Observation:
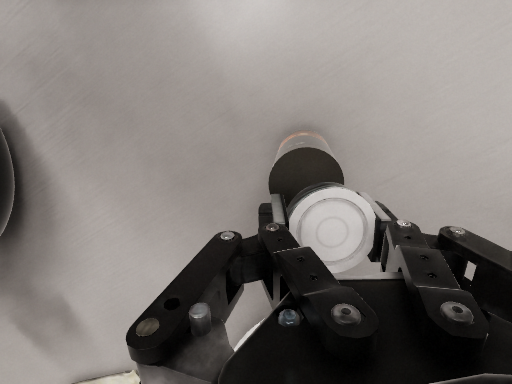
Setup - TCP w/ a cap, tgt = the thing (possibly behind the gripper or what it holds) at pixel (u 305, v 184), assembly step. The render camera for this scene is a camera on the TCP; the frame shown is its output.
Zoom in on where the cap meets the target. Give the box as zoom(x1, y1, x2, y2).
zoom(210, 120, 420, 330)
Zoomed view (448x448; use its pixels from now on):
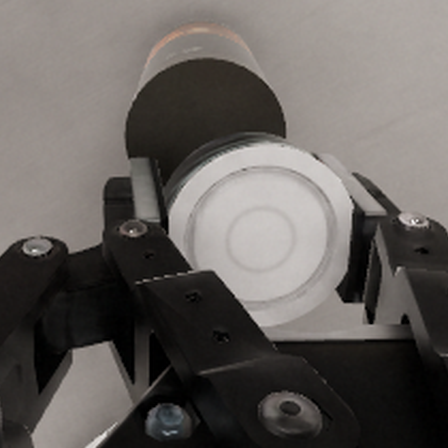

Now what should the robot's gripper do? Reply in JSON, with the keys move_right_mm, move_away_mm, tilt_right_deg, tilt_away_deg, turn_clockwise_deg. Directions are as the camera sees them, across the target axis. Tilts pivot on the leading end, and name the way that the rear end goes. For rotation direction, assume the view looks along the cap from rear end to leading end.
{"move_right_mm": -7.0, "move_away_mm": -14.6, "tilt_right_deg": -10, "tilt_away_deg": 2, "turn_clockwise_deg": 0}

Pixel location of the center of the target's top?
(204, 137)

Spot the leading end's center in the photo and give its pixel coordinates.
(246, 219)

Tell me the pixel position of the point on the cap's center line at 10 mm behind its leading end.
(257, 235)

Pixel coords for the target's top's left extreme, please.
(125, 149)

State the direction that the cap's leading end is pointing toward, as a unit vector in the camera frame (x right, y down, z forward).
[-0.02, -0.24, 0.97]

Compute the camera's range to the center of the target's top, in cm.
16.6 cm

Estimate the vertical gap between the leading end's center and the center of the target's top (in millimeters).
20.0

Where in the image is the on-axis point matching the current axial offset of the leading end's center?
(205, 163)

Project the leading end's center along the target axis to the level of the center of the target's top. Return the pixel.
(239, 188)
